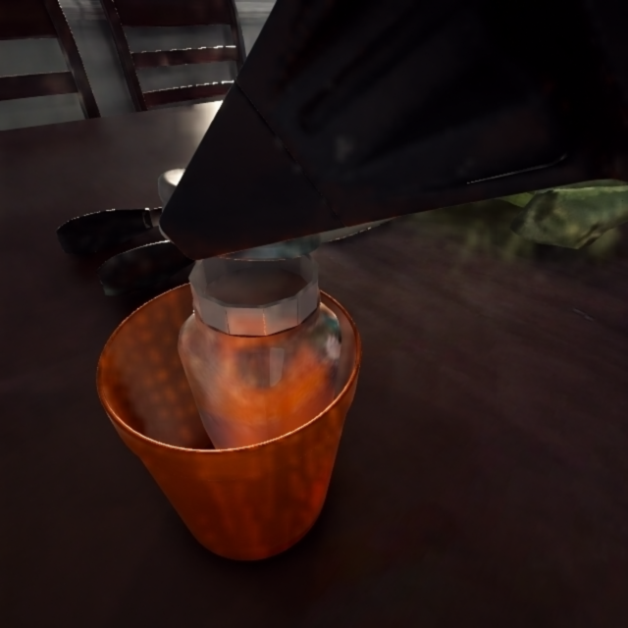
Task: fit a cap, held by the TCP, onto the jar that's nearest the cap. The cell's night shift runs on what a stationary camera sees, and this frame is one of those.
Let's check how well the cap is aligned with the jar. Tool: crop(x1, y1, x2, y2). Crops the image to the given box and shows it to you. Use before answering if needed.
crop(130, 120, 430, 420)
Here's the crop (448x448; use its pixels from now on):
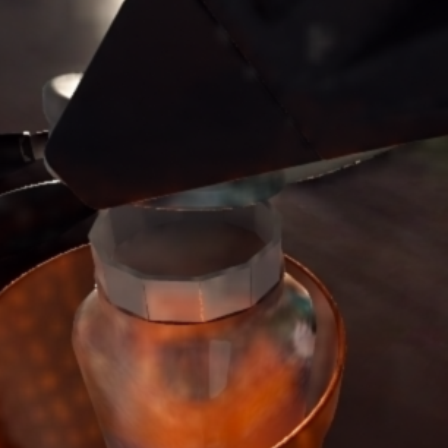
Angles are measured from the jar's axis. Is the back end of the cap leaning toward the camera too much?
No
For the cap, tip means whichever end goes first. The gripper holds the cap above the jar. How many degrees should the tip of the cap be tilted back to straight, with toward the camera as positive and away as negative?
-9°
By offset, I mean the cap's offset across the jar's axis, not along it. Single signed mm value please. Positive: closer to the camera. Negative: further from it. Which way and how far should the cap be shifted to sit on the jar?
2.9
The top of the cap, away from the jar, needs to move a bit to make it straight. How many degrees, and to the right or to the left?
9° to the left
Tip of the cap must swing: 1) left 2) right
2
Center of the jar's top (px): (188, 224)
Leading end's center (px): (170, 167)
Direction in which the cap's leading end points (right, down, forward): [-0.13, 0.87, 0.47]
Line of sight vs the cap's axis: 73°
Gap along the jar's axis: 10.4 mm
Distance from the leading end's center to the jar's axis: 3.7 mm
